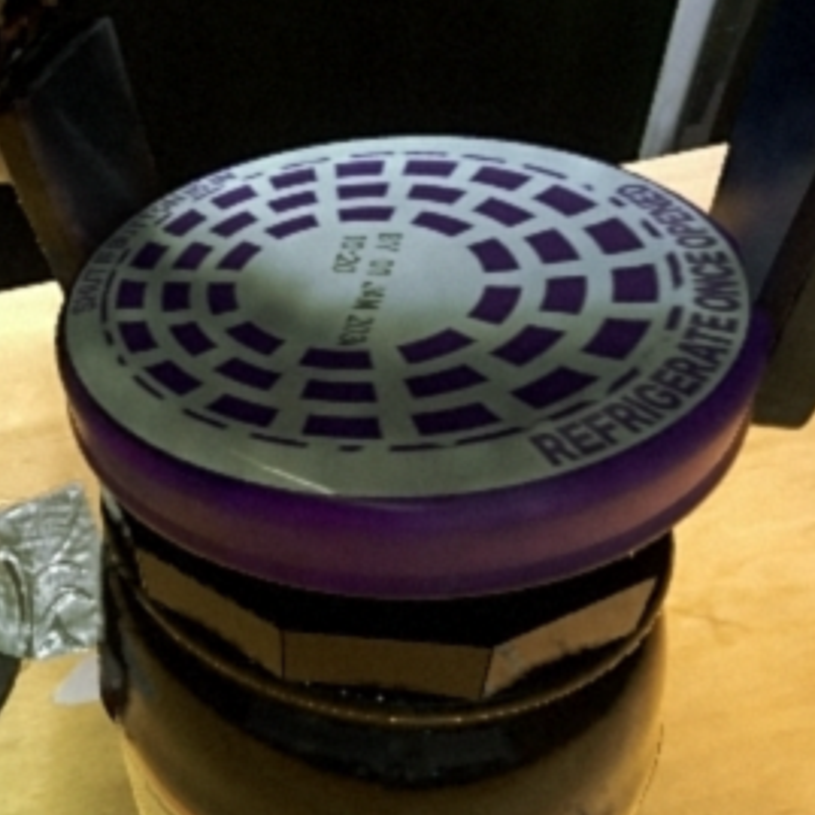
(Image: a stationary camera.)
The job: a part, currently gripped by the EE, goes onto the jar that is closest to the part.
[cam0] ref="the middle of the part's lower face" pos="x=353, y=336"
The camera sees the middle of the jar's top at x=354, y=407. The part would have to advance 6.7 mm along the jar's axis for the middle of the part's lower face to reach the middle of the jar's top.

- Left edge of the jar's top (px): x=103, y=393
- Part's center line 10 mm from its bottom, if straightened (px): x=356, y=256
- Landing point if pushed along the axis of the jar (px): x=352, y=383

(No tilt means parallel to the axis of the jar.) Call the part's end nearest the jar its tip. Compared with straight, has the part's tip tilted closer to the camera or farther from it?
Farther from the camera.

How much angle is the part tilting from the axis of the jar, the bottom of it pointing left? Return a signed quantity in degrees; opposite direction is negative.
-2

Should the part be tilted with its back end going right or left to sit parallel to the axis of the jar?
Right

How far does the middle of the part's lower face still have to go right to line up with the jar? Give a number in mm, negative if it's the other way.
0.3

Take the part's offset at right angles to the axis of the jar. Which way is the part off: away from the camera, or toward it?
away

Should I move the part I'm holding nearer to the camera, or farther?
I should move it nearer.
